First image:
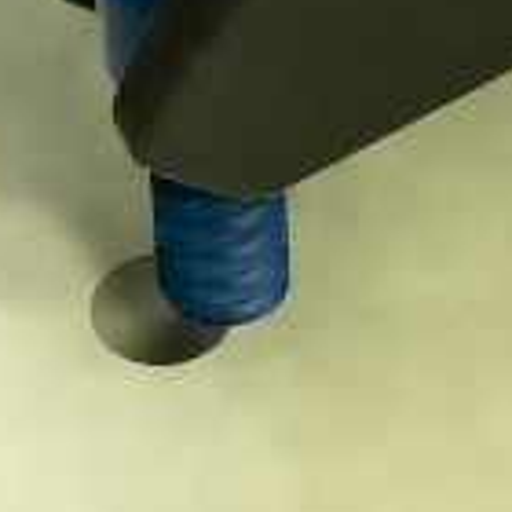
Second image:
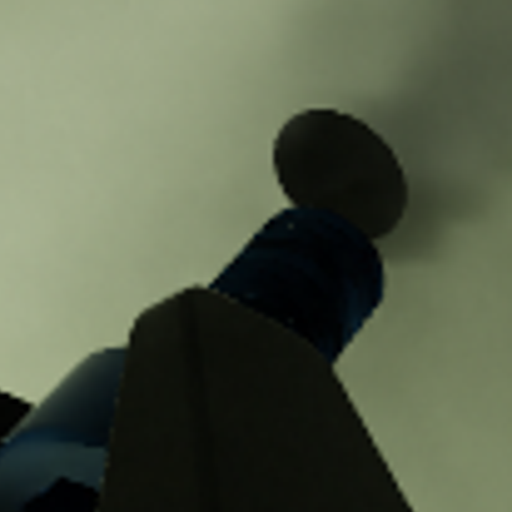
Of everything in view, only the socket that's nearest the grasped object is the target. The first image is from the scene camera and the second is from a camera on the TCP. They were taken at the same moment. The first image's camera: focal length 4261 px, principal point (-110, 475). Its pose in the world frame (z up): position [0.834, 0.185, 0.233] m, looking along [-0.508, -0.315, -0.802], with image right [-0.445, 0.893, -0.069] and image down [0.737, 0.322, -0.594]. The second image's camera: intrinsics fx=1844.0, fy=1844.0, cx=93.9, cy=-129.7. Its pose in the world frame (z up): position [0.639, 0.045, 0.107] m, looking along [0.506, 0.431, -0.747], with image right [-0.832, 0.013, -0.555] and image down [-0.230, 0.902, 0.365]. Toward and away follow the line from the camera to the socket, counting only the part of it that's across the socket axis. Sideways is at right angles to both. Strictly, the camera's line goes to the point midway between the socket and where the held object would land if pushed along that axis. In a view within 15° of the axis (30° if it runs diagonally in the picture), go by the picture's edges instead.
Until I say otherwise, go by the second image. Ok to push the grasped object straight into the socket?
No. Swing the grasped object's back end 5° away from the viewer, pivoting on its leading end. Move the grasped object 2.8 mm to the left and 2.9 mm toward the viewer. Then push it straight in.
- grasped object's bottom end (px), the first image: (223, 282)
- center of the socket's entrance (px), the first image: (161, 307)
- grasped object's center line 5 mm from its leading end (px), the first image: (220, 226)
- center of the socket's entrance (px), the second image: (338, 176)
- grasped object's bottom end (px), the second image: (323, 262)
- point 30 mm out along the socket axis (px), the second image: (64, 469)
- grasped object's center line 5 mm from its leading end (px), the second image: (288, 303)
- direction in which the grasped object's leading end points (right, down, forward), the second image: [0.51, -0.32, 0.80]
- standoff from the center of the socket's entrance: 3.5 mm
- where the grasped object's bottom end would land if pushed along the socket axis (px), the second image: (348, 233)
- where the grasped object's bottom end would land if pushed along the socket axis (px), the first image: (224, 316)
